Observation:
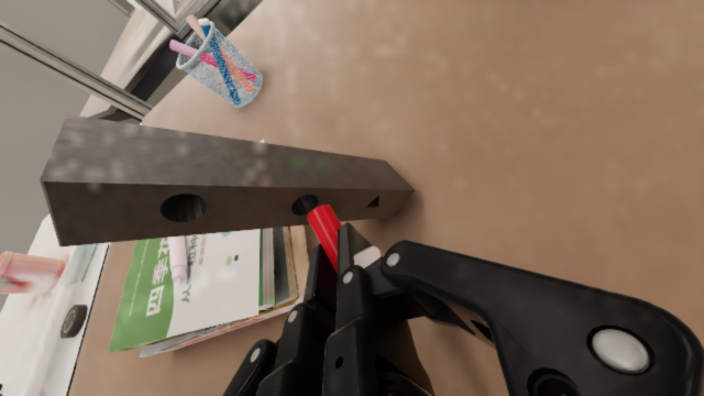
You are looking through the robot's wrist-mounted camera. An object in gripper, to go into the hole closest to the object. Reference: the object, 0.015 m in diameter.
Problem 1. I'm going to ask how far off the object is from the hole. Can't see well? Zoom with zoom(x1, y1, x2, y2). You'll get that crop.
zoom(260, 160, 380, 280)
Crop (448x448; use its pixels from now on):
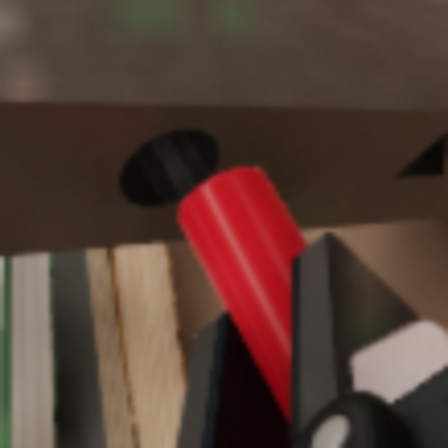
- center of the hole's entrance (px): (170, 168)
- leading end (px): (219, 193)
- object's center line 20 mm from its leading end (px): (281, 301)
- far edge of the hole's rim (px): (187, 196)
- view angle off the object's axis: 65 degrees
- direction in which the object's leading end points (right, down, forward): [-0.50, -0.77, 0.40]
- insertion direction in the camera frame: [-0.49, -0.66, 0.57]
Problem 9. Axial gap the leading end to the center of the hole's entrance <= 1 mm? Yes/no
no
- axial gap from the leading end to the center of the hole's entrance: 12 mm
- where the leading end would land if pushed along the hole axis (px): (189, 143)
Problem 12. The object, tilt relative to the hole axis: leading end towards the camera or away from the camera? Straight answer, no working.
towards
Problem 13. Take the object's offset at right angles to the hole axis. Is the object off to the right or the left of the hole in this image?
The right
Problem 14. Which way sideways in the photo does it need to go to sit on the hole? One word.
left
